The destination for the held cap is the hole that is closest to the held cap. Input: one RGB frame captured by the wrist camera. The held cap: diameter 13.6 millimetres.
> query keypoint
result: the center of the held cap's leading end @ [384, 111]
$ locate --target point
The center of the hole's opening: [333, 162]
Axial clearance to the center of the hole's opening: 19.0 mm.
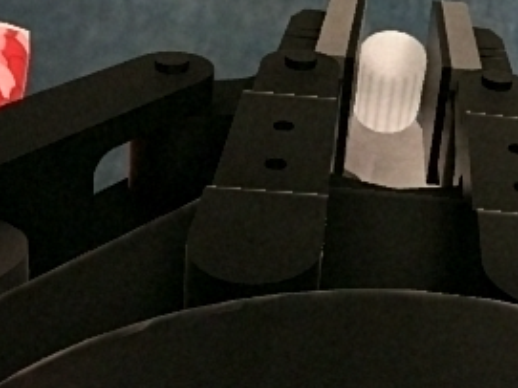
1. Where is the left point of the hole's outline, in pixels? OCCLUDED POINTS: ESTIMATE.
[292, 156]
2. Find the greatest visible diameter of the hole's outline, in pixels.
82 px
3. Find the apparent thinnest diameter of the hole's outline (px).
60 px
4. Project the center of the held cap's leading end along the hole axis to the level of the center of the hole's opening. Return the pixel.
[374, 172]
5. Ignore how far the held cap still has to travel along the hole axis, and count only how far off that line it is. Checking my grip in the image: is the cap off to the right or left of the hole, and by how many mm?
Right, 9 mm
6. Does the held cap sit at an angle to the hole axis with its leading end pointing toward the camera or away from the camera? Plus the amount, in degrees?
away, 6°
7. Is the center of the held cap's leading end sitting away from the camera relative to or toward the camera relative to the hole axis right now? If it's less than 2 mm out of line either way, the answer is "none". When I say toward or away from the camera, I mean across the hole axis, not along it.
none
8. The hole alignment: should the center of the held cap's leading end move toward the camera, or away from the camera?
away
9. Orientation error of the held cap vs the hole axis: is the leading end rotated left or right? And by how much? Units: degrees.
right, 1°
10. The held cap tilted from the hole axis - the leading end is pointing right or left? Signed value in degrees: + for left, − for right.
-1
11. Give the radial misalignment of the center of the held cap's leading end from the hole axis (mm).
9 mm
